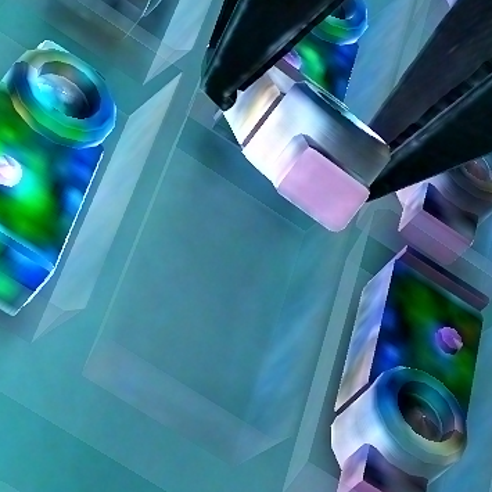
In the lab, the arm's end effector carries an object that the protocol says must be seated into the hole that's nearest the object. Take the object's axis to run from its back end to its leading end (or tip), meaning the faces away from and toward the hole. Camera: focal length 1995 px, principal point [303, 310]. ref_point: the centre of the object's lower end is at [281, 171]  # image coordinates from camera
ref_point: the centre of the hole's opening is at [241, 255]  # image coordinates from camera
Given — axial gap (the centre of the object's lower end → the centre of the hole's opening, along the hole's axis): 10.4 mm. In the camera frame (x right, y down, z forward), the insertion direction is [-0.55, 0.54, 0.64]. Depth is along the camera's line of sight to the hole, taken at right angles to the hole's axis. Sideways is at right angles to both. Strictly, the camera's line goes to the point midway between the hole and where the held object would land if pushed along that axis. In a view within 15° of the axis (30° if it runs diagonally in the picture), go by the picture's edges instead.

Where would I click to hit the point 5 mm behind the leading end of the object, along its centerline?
[311, 132]
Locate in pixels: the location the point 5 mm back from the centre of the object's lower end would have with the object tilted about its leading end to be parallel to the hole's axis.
[308, 142]
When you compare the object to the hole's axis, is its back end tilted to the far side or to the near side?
far side
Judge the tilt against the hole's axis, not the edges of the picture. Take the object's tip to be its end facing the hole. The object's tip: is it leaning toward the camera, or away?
toward
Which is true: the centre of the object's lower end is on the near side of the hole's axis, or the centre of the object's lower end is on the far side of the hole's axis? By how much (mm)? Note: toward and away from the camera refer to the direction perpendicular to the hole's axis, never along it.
far side, 1.3 mm
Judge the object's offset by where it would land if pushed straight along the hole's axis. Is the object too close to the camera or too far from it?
Too far
